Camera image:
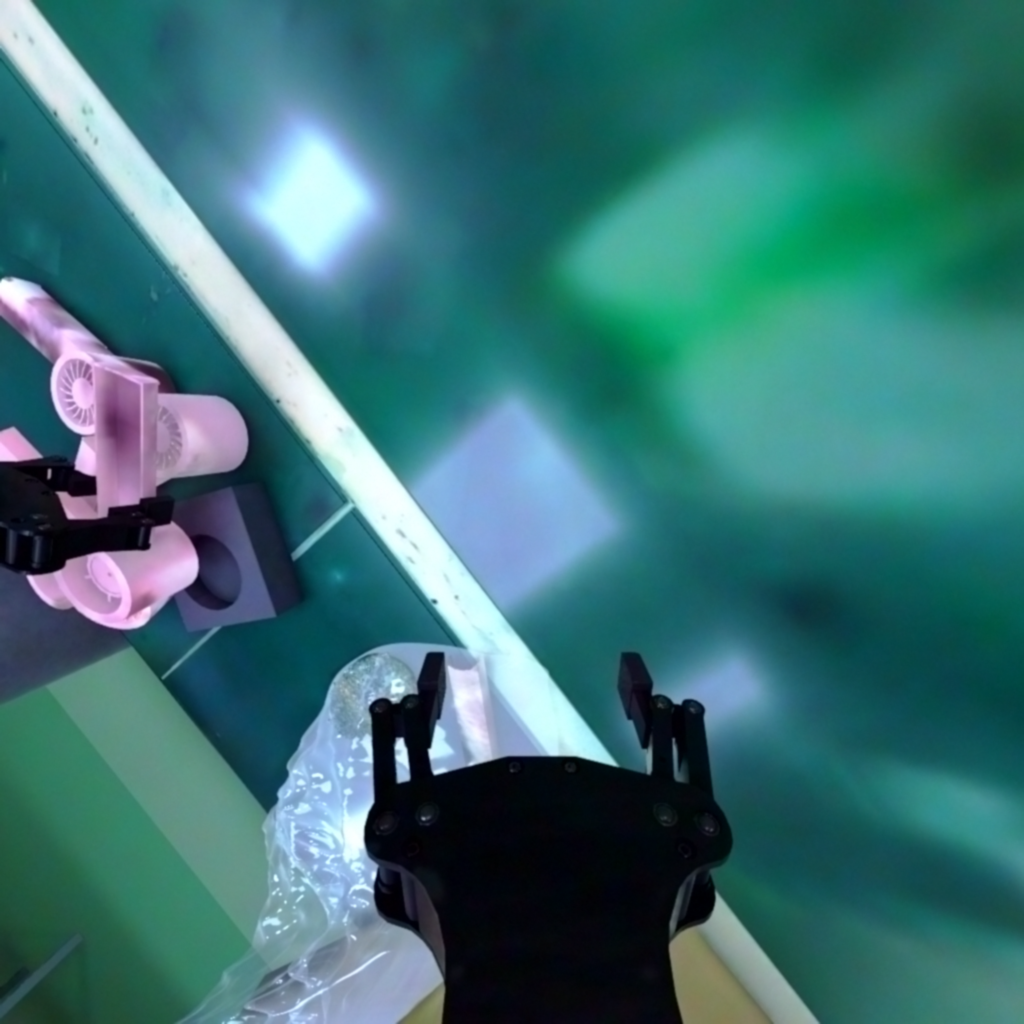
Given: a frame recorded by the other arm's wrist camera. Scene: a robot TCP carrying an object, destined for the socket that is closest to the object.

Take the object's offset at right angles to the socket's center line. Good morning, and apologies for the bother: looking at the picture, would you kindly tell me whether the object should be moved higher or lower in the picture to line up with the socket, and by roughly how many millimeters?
Lower, by 25.5 mm
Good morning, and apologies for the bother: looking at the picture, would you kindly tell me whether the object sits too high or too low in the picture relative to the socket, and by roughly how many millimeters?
Too high, by 25.5 mm
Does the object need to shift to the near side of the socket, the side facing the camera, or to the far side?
near
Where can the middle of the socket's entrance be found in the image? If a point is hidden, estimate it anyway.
(208, 572)
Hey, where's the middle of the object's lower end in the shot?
(163, 552)
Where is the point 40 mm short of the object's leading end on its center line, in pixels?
(104, 576)
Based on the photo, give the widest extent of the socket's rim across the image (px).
81 px
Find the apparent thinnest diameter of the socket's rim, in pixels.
60 px
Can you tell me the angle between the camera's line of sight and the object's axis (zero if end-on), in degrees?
56°
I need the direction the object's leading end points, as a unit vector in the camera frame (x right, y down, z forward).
[0.21, -0.31, 0.92]
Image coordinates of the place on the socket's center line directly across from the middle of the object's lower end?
(182, 582)
